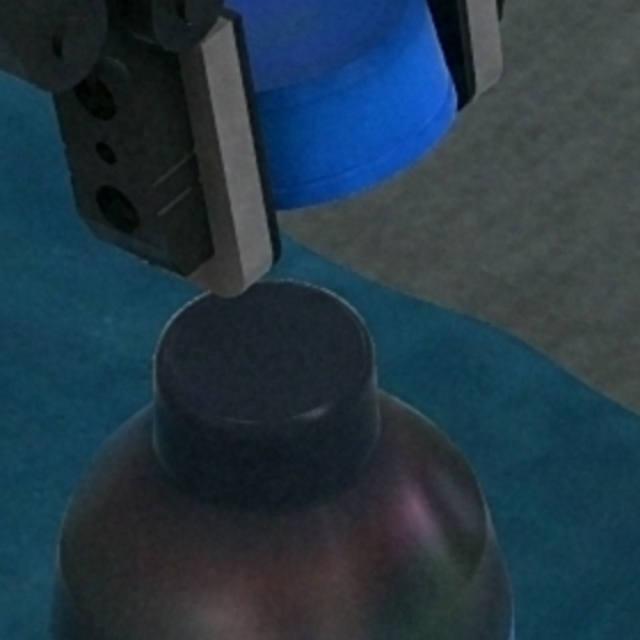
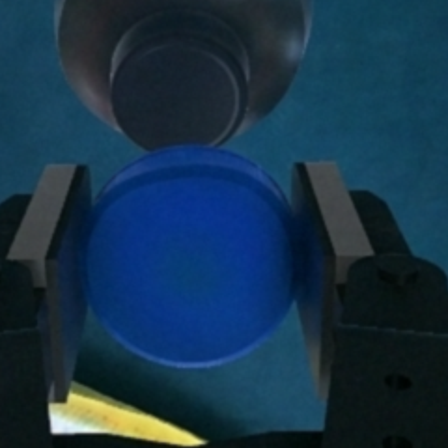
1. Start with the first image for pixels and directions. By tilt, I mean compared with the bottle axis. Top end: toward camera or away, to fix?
toward
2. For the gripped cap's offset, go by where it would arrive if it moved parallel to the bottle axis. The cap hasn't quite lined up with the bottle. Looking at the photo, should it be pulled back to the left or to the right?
It should be pulled back to the left.
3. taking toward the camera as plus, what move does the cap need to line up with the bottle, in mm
-4 mm
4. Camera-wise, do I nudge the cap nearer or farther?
farther
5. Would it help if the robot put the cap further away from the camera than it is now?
Yes
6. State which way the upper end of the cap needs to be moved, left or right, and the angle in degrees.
Right, 12.4 degrees
